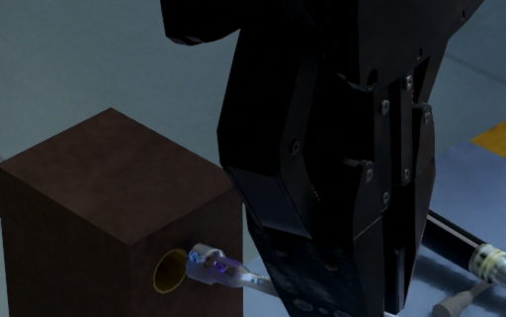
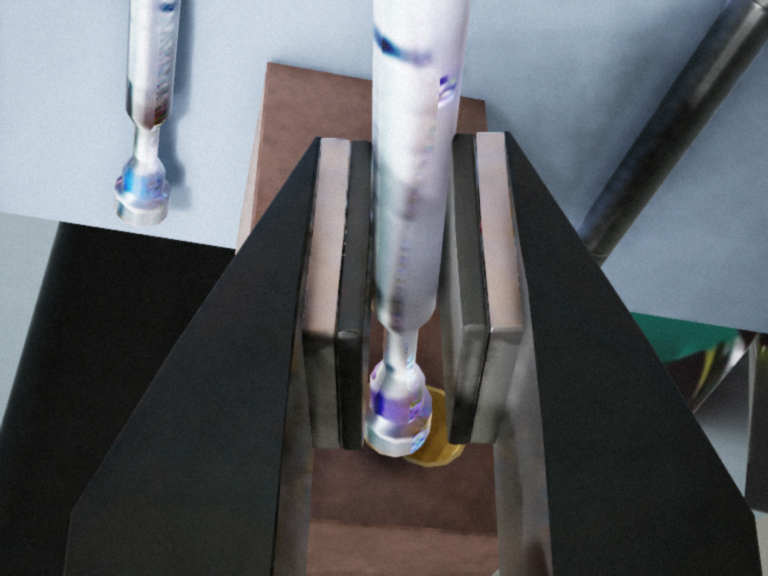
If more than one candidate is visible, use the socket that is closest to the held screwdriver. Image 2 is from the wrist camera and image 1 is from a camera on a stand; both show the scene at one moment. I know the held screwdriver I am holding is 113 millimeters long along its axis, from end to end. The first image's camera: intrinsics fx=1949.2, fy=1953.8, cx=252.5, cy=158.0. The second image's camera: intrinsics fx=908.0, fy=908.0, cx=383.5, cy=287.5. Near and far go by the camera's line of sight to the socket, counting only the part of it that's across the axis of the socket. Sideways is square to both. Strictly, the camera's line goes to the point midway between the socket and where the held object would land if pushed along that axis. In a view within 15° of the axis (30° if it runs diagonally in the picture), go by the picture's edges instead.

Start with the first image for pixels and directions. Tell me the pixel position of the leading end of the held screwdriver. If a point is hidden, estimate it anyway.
(195, 260)
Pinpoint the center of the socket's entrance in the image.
(171, 270)
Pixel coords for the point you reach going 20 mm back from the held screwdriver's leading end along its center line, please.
(254, 280)
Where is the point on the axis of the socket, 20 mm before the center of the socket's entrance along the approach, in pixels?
(219, 300)
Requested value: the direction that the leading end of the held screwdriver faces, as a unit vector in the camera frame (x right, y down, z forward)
[-0.85, -0.26, 0.46]
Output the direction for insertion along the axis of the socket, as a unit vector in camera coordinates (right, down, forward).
[-0.71, -0.38, 0.59]
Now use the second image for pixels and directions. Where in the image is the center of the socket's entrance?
(424, 424)
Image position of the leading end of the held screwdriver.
(395, 424)
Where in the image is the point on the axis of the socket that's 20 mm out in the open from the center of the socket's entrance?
(463, 360)
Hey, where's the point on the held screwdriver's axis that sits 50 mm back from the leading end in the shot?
(405, 220)
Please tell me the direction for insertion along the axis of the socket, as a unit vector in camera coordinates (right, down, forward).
[-0.23, 0.56, 0.79]
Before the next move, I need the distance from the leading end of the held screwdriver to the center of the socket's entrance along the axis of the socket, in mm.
4.2 mm
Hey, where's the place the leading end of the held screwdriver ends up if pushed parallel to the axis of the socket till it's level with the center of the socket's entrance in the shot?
(388, 436)
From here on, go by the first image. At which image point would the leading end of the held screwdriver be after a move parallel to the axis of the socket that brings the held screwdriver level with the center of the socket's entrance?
(185, 254)
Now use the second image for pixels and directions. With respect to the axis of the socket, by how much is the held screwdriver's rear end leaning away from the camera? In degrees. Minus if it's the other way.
-8
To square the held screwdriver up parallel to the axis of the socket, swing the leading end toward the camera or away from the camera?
Toward
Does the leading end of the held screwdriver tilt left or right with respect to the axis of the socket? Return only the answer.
Right
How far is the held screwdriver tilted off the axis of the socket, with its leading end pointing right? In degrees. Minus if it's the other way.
10
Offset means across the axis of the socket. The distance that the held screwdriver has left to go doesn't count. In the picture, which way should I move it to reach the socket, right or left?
right
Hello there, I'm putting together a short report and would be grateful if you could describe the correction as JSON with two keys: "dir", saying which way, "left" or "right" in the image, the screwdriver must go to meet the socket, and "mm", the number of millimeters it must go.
{"dir": "right", "mm": 3.9}
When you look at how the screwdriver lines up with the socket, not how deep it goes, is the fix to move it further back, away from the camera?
Yes
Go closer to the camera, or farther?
Farther.
